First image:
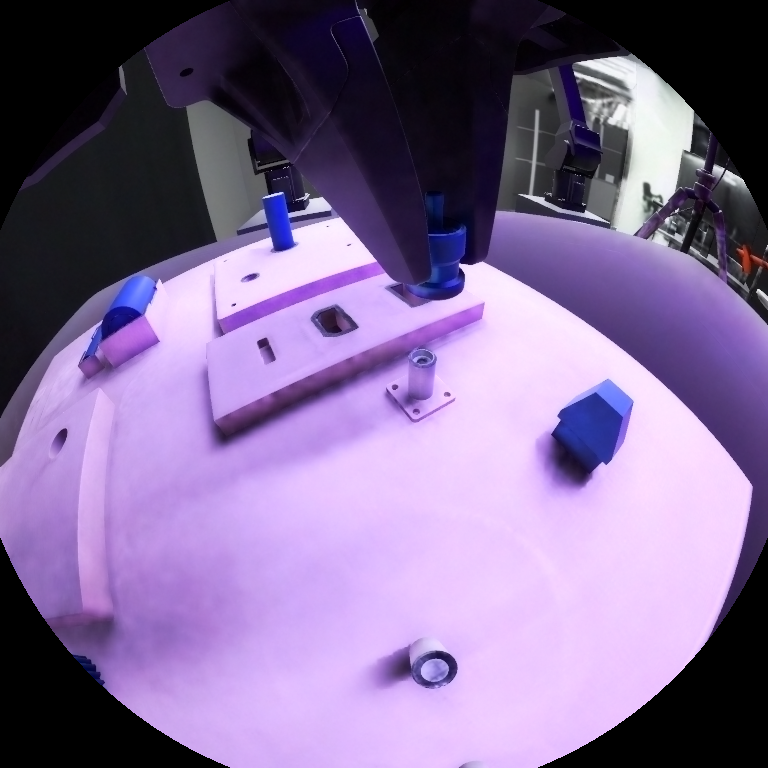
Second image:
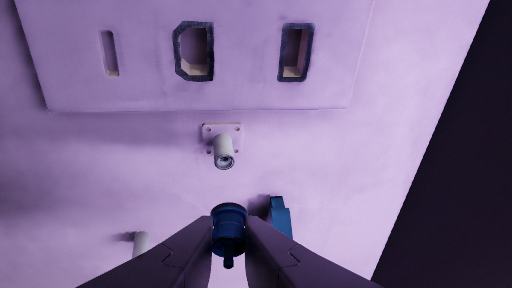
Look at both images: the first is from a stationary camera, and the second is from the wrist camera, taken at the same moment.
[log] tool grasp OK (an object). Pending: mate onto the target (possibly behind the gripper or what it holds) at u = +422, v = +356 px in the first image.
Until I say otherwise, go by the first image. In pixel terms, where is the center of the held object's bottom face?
[434, 284]

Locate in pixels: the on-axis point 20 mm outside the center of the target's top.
[424, 296]

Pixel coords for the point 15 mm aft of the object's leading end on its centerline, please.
[434, 224]

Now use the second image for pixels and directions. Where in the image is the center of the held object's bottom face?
[229, 213]

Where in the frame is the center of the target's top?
[224, 162]

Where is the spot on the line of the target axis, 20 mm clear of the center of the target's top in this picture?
[227, 198]

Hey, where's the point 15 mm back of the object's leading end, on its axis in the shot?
[228, 248]

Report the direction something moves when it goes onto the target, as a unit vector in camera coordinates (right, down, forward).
[-0.12, -0.62, 0.78]

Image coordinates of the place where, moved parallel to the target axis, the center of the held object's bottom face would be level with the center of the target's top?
[224, 168]

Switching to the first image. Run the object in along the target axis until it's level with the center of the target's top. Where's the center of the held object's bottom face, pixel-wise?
[429, 362]

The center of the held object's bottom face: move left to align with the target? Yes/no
yes

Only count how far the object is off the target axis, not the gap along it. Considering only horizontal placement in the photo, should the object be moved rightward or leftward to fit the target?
It should be moved leftward.

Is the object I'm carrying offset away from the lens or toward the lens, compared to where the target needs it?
It's offset toward the lens.

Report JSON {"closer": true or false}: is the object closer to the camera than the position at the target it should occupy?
{"closer": true}

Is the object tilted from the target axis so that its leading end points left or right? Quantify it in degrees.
1 degree right

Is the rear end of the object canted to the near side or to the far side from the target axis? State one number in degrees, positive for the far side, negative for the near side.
-5
